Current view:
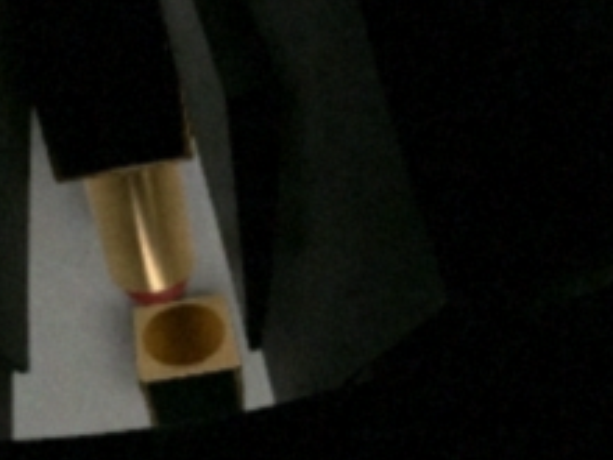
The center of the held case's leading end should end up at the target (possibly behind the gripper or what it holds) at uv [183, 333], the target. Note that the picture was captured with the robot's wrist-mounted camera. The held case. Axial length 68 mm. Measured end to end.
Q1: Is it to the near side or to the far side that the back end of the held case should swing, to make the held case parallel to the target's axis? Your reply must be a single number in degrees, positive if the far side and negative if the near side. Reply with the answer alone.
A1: -6
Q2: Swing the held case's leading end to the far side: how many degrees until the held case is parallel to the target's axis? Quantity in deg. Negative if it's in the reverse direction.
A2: 6
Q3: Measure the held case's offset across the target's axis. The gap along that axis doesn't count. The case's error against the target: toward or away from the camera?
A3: Toward
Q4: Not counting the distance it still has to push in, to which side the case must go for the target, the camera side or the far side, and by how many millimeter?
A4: To the far side, 6.4 mm.
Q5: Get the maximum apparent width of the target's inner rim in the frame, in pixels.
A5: 84 px
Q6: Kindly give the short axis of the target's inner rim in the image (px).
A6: 62 px
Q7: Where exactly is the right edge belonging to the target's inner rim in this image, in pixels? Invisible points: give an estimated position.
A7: x=224, y=325
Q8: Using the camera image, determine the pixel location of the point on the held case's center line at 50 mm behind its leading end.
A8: x=103, y=41
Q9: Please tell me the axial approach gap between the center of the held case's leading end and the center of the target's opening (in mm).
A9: 22.8 mm
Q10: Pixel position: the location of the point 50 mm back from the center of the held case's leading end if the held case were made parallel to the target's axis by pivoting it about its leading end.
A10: x=107, y=51
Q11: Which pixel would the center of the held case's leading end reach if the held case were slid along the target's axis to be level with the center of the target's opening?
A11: x=173, y=357
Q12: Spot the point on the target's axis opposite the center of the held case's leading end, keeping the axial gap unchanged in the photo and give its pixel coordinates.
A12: x=169, y=262
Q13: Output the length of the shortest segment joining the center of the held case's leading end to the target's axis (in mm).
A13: 7.2 mm
